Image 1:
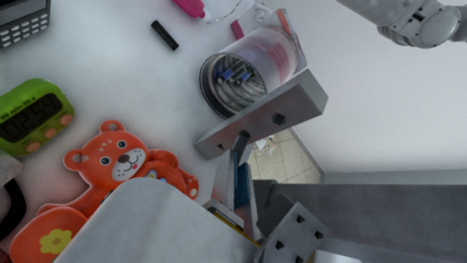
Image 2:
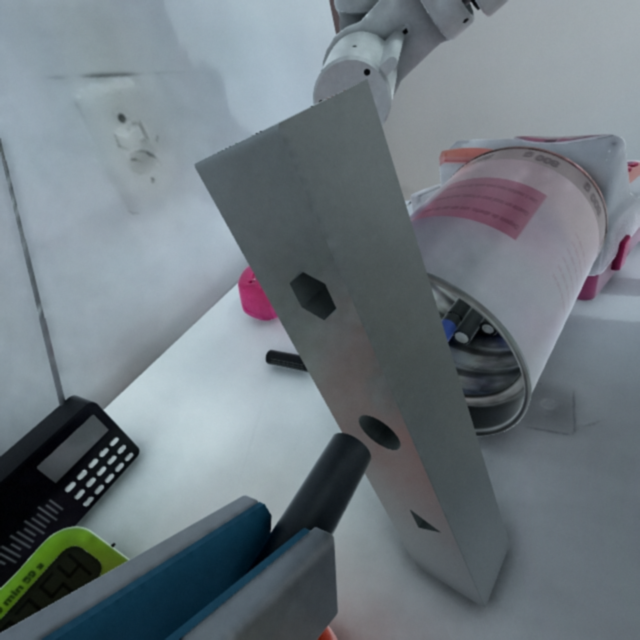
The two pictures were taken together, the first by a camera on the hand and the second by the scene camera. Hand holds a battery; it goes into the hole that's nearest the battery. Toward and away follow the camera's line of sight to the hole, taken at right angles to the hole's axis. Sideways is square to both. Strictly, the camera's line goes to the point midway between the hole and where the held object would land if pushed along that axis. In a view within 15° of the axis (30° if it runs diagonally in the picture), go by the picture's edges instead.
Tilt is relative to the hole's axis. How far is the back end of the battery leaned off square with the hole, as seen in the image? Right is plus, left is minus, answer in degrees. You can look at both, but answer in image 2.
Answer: 5°
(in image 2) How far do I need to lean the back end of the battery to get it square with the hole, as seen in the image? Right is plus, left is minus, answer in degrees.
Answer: -5°
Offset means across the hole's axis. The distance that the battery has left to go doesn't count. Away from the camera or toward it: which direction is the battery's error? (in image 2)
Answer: Toward the camera.
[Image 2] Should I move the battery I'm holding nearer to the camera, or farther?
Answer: I should move it farther.
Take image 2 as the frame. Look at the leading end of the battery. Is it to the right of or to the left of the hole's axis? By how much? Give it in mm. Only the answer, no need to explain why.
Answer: Left, 4.4 mm
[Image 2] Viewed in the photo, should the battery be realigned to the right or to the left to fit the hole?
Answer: Right
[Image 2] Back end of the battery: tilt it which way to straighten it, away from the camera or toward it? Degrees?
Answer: Away from the camera, 8°
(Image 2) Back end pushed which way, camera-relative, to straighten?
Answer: Away from the camera.
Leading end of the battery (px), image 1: [243, 138]
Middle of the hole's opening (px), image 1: [244, 135]
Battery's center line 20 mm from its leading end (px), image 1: [237, 151]
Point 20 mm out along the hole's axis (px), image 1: [237, 145]
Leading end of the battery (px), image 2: [353, 444]
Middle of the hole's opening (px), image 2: [378, 432]
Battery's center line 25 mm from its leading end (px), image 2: [312, 514]
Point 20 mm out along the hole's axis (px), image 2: [345, 481]
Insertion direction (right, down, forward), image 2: [0.61, -0.60, 0.52]
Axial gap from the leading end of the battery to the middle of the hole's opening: 10.4 mm
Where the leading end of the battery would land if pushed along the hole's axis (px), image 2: [371, 420]
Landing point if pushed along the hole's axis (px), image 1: [247, 133]
